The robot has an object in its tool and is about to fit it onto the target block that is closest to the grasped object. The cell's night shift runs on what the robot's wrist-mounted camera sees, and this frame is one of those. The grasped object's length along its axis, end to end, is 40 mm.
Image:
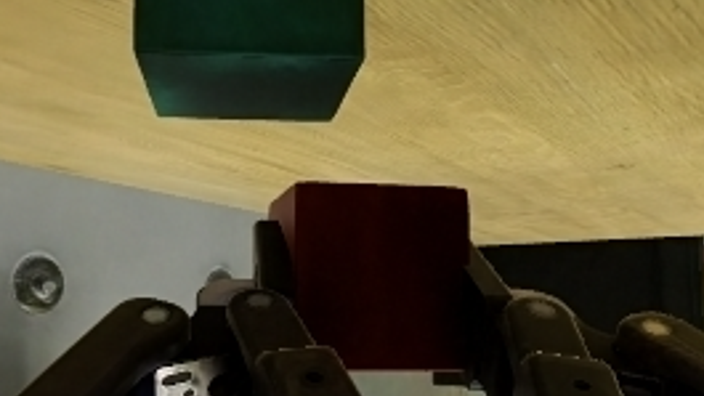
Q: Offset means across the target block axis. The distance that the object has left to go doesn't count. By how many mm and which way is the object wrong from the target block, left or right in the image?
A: 27.2 mm right
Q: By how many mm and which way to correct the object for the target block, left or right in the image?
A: 27.2 mm left
